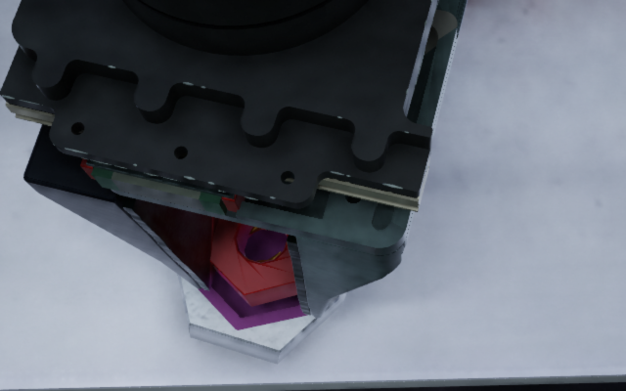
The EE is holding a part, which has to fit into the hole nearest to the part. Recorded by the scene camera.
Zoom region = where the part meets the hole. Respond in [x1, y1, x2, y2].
[130, 121, 400, 391]
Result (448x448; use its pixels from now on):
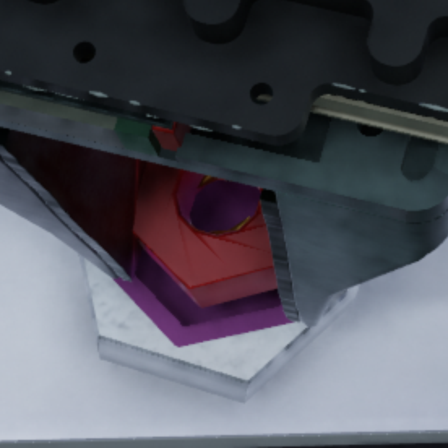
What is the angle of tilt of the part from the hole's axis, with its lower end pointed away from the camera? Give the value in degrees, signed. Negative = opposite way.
4
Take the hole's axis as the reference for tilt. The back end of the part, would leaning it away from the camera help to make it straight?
Yes
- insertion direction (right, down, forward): [-0.08, 0.37, 0.92]
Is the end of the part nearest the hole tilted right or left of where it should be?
right
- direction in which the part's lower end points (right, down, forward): [0.09, 0.32, 0.94]
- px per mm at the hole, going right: 6.0
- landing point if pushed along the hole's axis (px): (228, 226)
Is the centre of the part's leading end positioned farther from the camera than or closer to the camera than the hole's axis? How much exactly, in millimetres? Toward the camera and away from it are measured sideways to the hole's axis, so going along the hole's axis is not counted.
2 mm farther
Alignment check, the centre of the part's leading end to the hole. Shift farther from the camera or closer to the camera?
closer
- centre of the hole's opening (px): (214, 235)
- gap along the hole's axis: 5 mm
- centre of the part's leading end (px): (230, 215)
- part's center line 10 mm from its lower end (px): (221, 199)
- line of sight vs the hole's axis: 18 degrees
